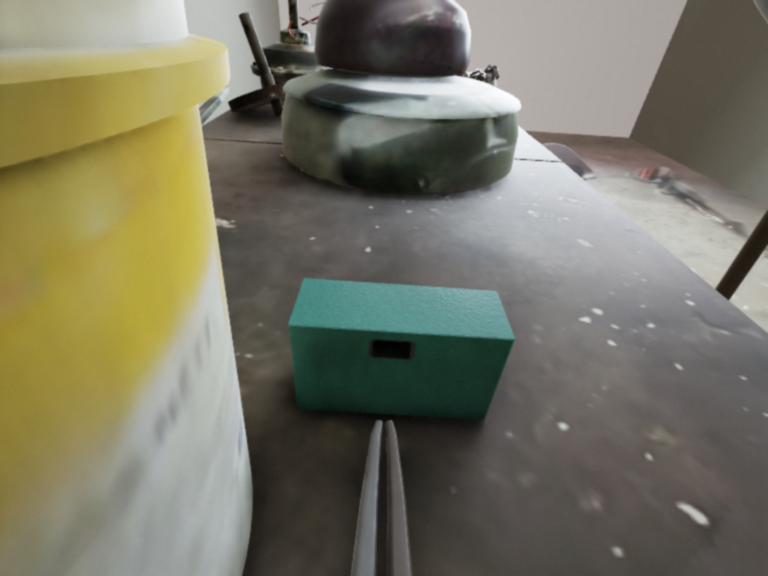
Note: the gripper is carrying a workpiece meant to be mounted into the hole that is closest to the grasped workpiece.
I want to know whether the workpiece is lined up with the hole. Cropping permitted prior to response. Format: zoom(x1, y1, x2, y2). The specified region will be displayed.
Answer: zoom(260, 266, 570, 576)
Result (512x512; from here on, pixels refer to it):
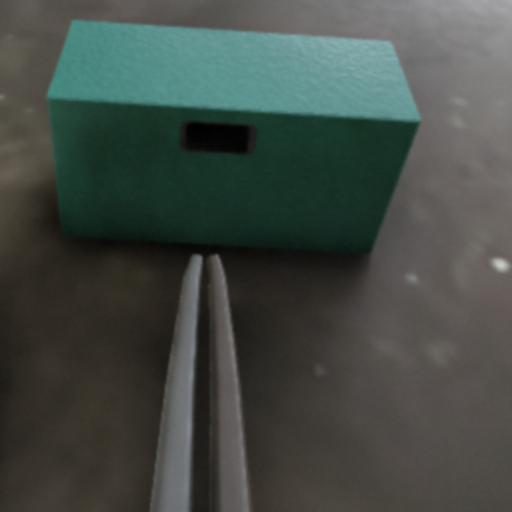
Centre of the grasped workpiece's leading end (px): [205, 257]
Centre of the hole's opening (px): [218, 138]
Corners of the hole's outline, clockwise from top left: [185, 122], [254, 126], [249, 153], [183, 149]
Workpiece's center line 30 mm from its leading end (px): [203, 421]
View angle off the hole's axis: 45 degrees
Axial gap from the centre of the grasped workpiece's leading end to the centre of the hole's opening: 25.2 mm
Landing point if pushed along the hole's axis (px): [207, 162]
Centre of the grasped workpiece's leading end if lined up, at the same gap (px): [217, 232]
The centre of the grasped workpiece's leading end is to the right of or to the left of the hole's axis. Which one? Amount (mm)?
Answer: Left, 2.4 mm
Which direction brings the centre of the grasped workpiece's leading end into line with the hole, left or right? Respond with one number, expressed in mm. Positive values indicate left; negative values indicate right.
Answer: -2.4
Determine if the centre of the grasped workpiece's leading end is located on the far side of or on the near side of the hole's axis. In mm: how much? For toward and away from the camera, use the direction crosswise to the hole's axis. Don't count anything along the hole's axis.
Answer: Far side, 8.1 mm
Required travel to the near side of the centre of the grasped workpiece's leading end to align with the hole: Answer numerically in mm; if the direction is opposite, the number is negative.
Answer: 8.1
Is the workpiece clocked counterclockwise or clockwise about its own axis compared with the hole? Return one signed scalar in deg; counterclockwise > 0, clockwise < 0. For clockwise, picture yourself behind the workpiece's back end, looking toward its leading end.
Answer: 3
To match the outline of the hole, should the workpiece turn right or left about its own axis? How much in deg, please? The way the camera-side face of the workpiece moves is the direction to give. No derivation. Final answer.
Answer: Right, 3 degrees
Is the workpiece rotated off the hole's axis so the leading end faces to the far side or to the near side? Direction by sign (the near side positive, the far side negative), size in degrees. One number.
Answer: 1
